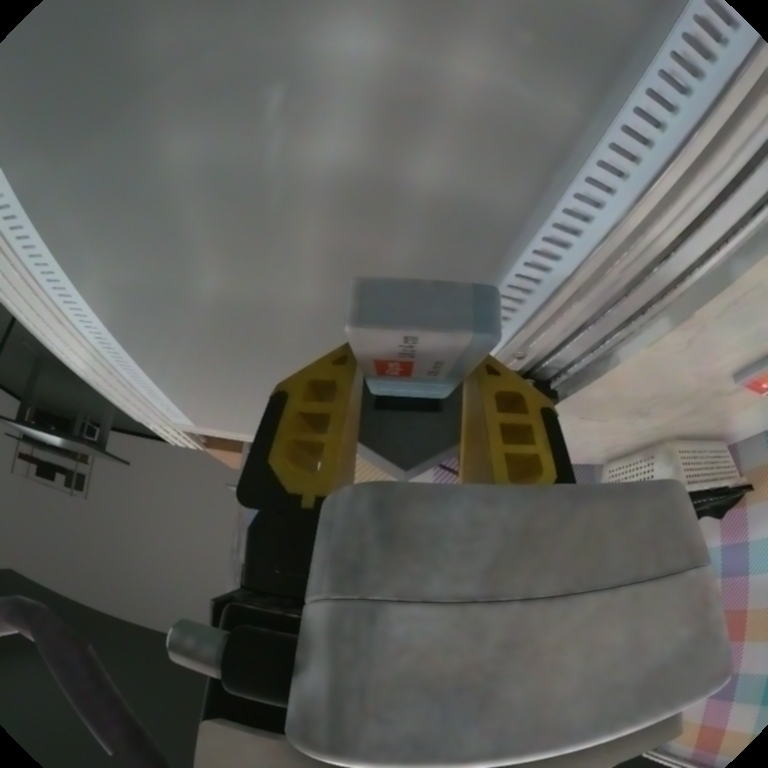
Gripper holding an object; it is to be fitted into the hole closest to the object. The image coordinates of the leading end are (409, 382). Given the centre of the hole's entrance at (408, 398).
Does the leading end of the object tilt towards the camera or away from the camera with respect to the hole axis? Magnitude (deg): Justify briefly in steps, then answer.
Leading end at (409, 382)
50 mm back along its center line: (414, 358)
If it were straight, that would be at (415, 328)
The difference has a component of 27.9 px towards the camera
At about 2.31 px/mm, that's 27.9 / 2.31 = 12.1 mm
Its back end leans asin(12.1 / 50) = 14° that way, so its leading end points away from the camera
=> 14° away

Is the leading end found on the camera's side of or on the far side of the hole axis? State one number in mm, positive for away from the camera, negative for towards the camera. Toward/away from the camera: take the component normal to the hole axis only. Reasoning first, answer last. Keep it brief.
Leading end at (409, 382), hole at (408, 398)
Gap along the axis ≈ 20.2 mm
Pushed straight in, it lands at (407, 397)
Its miss has a component of 0.4 px away from the camera
Scale that way ≈ 1.67 px/mm
Offset = 0.4 / 1.67 = 0.2 mm
=> 0.2

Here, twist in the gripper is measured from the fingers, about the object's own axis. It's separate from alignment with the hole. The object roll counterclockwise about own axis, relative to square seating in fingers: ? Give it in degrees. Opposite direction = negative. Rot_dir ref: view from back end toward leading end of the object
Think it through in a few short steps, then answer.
Across its leading end, its midline runs from (373, 380) to (445, 385)
Square in the fingers, that would run from (373, 380) to (445, 384)
So it's rolled about 0°
=> 0

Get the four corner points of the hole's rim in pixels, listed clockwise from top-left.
(374, 384), (443, 387), (443, 412), (372, 409)

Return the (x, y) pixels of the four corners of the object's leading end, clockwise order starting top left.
(374, 367), (445, 371), (444, 398), (372, 394)

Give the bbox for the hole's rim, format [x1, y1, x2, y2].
[372, 384, 443, 412]

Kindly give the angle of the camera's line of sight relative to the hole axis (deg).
22

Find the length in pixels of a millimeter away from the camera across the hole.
1.7

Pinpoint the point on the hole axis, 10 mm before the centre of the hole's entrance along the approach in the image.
(409, 391)
